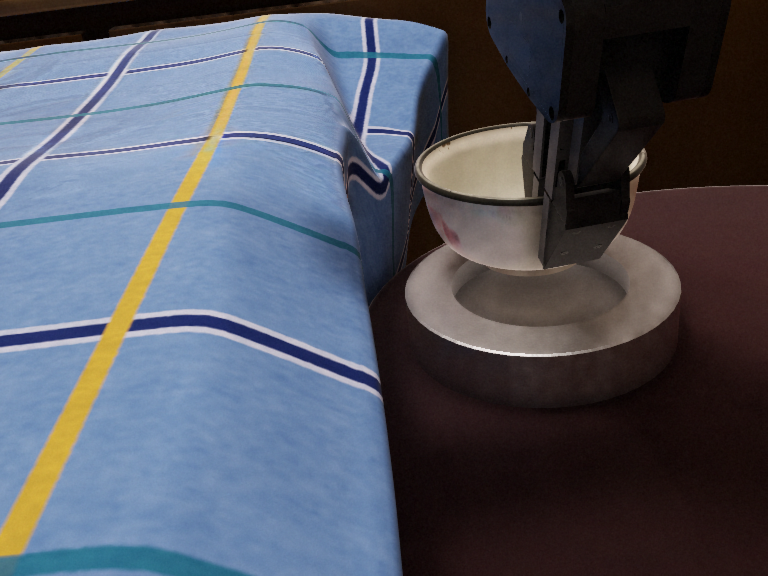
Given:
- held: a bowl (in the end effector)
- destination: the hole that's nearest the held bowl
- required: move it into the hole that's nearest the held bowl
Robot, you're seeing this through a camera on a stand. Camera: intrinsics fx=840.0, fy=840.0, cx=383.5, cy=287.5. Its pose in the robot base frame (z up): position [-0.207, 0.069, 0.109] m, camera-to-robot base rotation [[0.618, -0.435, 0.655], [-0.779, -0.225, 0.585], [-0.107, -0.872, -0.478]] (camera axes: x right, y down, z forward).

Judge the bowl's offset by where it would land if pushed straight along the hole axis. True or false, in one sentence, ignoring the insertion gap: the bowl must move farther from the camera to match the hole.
False, it must not move farther from the camera.
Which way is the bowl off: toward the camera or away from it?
Away from the camera, 27 mm.
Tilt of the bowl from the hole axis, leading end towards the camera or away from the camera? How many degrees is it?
1 degree towards
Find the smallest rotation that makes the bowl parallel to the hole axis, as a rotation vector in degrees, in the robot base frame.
[1, -1, 0]
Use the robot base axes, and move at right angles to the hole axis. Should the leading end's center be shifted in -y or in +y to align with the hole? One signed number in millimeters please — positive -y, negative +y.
17
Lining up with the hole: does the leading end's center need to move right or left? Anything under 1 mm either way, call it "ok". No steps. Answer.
Right
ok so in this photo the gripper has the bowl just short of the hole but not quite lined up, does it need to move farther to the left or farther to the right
farther to the right
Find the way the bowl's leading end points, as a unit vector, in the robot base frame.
[-0.01, -0.01, -1.00]
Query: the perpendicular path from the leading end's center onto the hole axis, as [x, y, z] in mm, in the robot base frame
[-21.2, -16.6, 0.0]
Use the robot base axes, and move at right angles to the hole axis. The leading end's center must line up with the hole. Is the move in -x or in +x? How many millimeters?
21 mm -x
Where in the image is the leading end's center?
[530, 252]
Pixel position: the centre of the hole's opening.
[538, 280]
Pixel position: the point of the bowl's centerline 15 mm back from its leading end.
[529, 225]
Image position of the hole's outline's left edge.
[451, 282]
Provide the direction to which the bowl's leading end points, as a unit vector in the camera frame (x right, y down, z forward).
[0.11, 0.88, 0.46]
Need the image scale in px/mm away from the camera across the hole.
1.0
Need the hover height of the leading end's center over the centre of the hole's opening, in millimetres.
1
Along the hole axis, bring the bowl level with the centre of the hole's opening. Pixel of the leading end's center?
[530, 255]
